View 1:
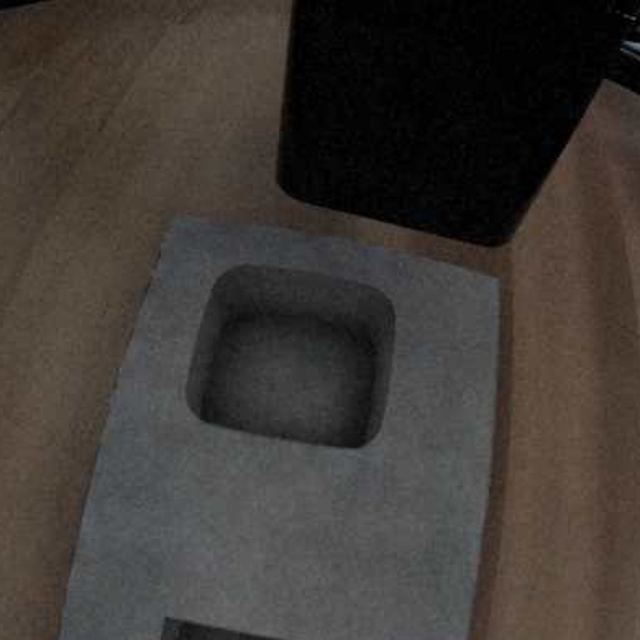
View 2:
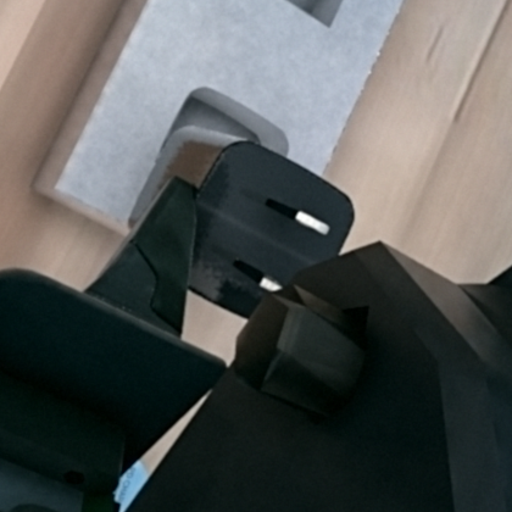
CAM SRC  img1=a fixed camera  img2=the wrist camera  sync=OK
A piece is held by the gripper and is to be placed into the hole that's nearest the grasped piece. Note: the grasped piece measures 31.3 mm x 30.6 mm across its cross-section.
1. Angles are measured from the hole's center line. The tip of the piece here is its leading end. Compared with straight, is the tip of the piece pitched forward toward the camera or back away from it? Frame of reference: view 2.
The tip is pitched back away from the camera.
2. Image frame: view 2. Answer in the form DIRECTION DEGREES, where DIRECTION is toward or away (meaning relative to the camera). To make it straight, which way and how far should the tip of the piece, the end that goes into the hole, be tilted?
toward 5
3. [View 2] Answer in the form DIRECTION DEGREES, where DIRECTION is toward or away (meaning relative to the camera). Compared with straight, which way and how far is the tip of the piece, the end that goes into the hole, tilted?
away 5
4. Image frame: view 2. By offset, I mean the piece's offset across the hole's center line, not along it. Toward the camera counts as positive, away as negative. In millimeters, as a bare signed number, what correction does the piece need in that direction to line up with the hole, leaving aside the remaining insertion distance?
-16.1
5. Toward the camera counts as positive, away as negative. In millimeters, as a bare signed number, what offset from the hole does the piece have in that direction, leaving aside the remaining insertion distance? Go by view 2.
16.1
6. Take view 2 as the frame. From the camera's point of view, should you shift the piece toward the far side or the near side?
The far side
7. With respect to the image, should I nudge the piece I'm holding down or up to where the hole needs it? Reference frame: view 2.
up
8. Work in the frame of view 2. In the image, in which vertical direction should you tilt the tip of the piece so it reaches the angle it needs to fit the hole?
Down
